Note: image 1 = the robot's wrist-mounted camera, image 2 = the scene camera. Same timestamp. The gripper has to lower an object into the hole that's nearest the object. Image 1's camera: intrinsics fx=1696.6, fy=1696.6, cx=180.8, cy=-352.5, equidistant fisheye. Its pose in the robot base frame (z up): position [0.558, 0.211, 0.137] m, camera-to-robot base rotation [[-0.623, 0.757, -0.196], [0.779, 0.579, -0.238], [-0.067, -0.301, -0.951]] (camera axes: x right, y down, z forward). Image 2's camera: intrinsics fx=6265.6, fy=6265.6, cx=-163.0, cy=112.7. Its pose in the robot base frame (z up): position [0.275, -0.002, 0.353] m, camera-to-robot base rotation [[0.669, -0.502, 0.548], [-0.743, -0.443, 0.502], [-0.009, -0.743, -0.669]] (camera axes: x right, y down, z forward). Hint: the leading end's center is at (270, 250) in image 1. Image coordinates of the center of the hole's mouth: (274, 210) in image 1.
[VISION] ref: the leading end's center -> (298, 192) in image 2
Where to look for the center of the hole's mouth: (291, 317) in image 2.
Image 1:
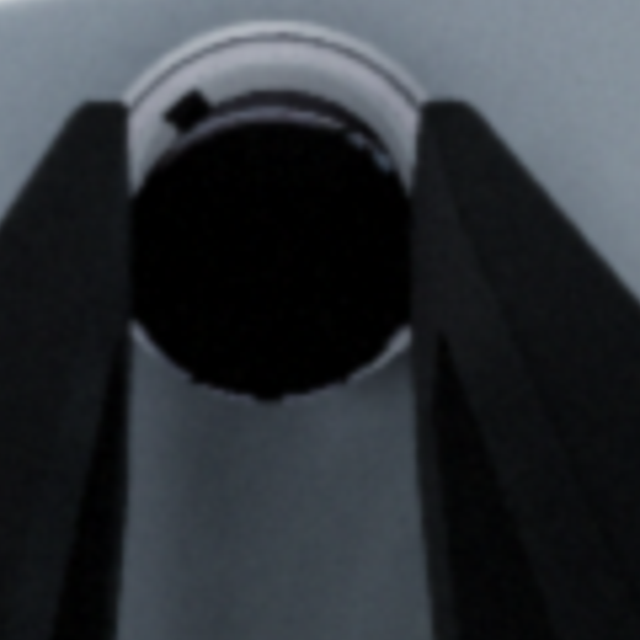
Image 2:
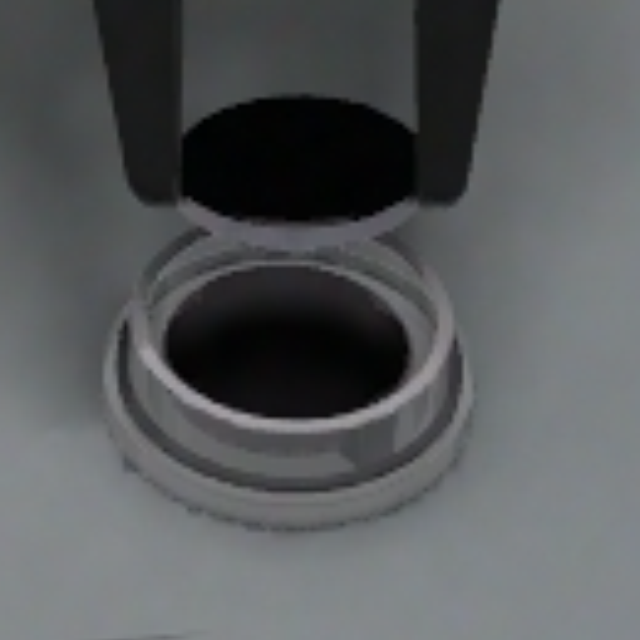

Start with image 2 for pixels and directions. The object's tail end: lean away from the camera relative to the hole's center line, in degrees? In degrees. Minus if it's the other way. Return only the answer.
12
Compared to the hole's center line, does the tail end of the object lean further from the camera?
Yes
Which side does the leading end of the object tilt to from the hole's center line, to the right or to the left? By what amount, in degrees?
Right, 3 degrees
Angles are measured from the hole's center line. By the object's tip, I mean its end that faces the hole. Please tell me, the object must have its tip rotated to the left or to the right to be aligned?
To the left.
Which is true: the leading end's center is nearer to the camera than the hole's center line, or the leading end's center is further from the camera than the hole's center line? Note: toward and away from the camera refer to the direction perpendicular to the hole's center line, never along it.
Further
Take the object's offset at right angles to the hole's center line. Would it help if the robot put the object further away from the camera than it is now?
No
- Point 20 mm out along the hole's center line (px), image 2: (301, 129)
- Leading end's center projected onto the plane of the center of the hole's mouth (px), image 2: (292, 296)
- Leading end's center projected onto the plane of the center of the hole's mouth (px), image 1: (272, 243)
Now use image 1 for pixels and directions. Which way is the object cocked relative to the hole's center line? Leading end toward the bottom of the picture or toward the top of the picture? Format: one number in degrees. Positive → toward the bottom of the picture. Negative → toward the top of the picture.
-12
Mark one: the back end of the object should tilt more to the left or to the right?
left
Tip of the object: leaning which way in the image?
Left
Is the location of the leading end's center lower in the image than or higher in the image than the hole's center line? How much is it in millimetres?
Lower, 2 mm
